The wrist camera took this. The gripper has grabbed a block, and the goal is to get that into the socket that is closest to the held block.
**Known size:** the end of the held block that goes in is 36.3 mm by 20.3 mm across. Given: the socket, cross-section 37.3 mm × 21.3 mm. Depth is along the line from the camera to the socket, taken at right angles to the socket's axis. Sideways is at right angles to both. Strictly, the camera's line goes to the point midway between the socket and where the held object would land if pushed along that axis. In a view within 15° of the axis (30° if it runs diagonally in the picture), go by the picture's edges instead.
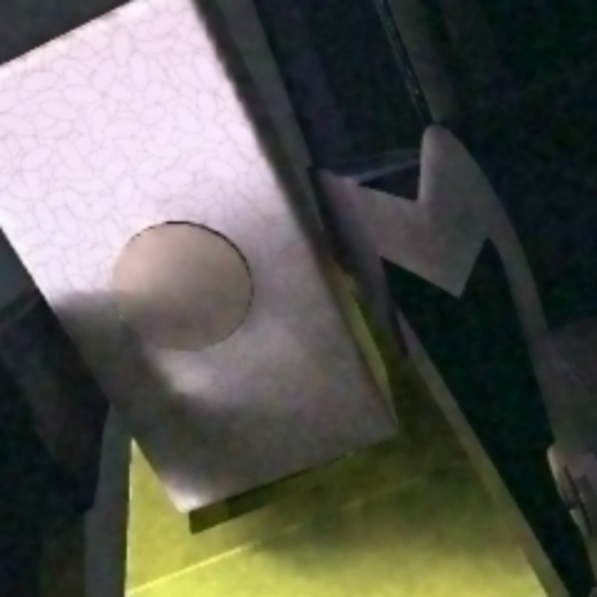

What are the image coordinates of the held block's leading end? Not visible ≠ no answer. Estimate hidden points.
(287, 438)
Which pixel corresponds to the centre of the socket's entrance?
(289, 444)
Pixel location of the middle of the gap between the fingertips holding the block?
(208, 268)
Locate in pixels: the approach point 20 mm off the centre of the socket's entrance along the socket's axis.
(240, 357)
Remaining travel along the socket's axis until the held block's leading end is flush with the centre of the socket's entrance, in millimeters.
3.3 mm
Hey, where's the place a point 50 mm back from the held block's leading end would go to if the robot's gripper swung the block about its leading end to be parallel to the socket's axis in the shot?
(141, 182)
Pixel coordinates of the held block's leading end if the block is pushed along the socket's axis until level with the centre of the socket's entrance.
(295, 451)
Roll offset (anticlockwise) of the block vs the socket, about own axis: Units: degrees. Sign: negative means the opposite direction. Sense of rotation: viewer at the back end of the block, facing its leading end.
-4
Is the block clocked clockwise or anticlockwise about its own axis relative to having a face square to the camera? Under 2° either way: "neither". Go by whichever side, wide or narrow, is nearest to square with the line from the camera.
Clockwise
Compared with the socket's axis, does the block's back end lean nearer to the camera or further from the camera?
Further
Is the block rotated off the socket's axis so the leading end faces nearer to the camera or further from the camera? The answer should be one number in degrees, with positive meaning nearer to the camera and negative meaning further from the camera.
9
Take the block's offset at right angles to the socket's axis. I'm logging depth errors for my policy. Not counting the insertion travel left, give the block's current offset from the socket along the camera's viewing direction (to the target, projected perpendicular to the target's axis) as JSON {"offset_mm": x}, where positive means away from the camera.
{"offset_mm": -2.2}
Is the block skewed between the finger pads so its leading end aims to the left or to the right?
Right
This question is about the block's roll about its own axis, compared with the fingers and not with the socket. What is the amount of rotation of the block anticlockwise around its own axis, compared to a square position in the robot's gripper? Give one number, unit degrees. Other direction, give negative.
-6
